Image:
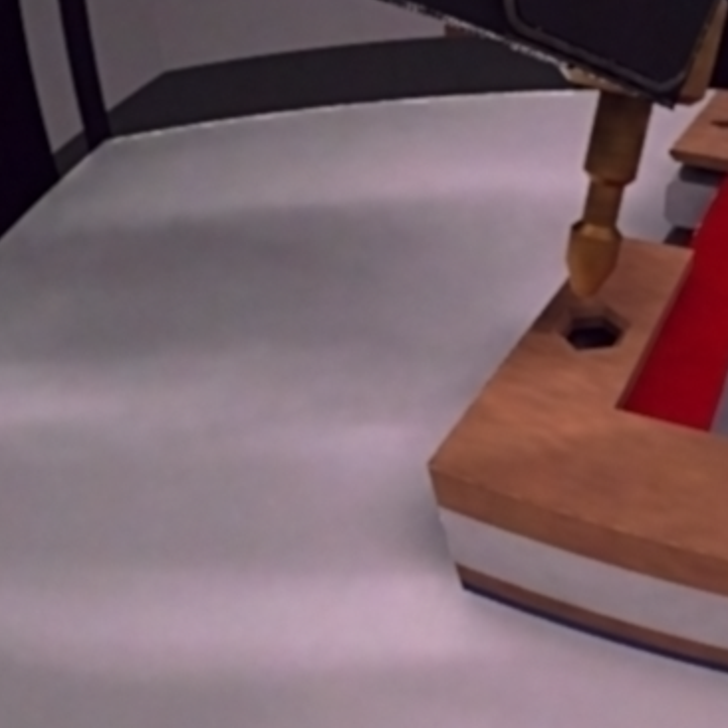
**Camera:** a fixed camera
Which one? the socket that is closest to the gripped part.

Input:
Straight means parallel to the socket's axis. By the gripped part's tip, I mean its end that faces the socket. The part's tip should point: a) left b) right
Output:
b
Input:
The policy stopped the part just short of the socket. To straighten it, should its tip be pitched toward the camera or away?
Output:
Its tip should be pitched away from the camera.
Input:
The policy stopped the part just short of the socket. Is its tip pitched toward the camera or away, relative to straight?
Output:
Its tip is pitched toward the camera.
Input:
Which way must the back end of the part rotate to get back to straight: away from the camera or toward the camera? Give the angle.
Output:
Toward the camera, 14°
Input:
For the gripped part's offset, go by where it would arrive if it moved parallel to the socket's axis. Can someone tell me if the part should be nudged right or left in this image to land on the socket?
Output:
It should be nudged right.
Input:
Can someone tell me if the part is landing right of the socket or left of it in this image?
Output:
It's landing left of it.
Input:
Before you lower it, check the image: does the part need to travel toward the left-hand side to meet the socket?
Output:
No
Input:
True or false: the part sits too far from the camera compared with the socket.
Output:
False
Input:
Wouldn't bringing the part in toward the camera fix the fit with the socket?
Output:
No
